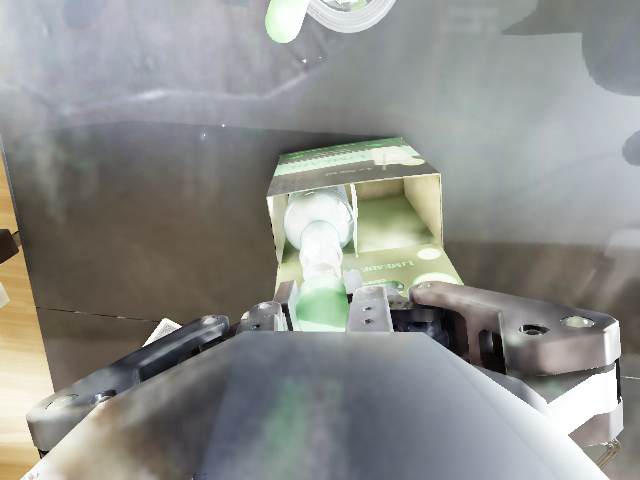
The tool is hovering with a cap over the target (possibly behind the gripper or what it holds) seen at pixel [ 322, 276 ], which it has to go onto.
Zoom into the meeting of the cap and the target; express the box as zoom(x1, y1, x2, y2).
zoom(250, 220, 370, 340)
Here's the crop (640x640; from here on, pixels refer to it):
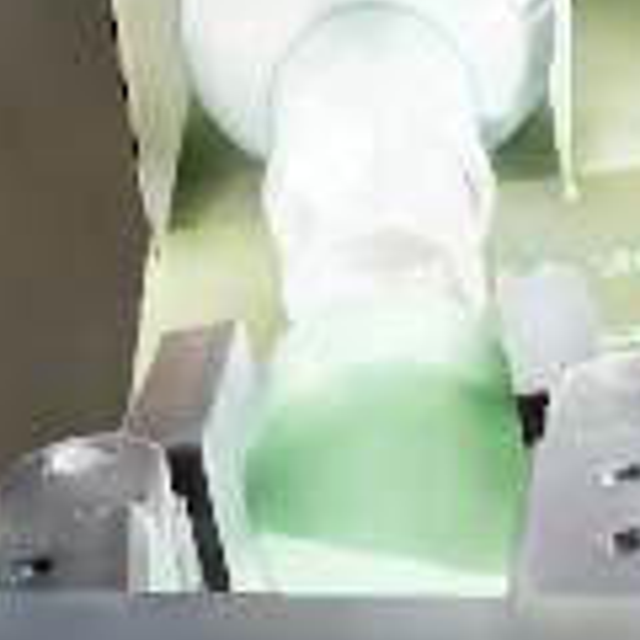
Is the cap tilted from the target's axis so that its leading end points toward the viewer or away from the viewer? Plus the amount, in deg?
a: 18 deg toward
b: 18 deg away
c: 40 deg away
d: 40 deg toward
b
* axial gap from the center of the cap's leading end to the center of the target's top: 19 mm
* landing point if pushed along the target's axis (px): (383, 302)
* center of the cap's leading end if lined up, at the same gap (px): (391, 416)
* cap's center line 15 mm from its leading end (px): (391, 476)
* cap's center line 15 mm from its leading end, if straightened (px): (396, 524)
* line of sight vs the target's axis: 33 deg
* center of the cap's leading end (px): (389, 417)
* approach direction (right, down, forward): [-0.03, -0.46, 0.89]
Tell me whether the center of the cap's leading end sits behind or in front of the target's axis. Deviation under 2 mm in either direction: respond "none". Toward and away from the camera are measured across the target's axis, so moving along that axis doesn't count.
none
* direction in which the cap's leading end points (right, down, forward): [0.00, -0.17, 0.99]
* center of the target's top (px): (384, 301)
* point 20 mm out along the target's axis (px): (391, 422)
